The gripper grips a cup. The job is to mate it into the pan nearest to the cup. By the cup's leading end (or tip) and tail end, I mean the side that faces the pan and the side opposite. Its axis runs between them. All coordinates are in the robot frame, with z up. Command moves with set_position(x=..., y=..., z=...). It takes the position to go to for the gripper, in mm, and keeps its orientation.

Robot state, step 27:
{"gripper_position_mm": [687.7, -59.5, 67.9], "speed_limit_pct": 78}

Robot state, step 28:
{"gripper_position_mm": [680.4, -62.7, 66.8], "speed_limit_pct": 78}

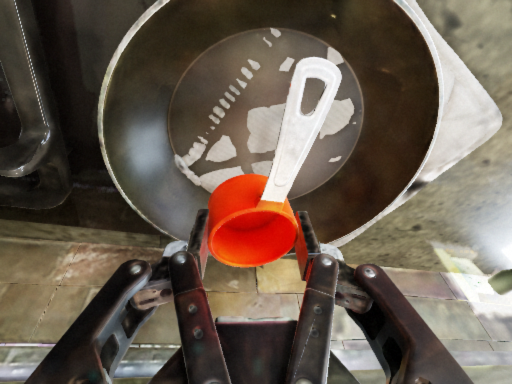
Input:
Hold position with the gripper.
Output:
set_position(x=680.4, y=-62.7, z=66.8)
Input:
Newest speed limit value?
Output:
78%
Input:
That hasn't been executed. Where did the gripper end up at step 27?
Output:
[687.7, -59.5, 67.9]
